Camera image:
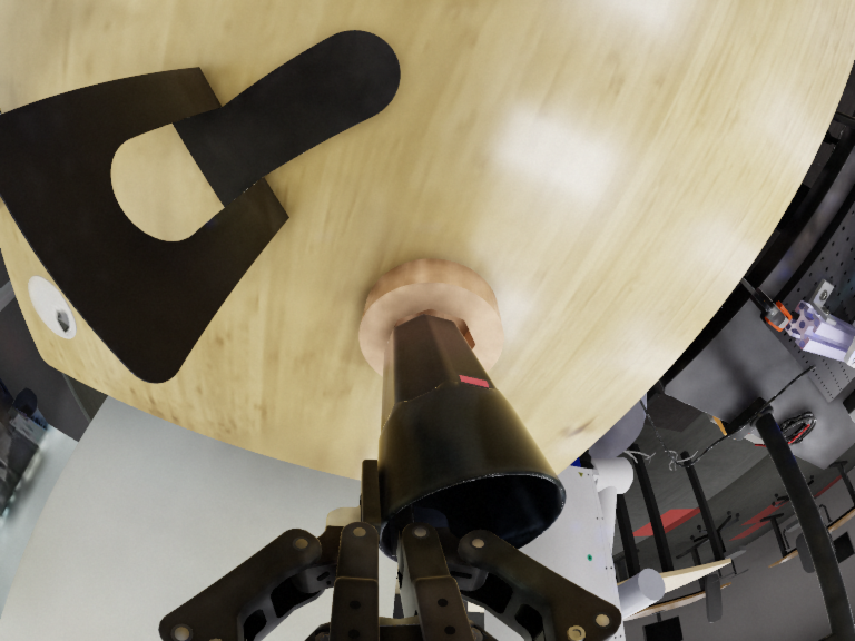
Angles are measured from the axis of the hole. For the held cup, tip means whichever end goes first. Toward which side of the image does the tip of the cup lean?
Left

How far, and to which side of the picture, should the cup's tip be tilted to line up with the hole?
10.4° to the right

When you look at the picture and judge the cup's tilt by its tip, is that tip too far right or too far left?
The tip is too far left.

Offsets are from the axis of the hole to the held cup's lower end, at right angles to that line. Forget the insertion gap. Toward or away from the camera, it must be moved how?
Away from the camera

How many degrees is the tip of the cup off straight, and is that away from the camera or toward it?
8.9°, away from the camera

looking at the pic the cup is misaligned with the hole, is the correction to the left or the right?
to the right
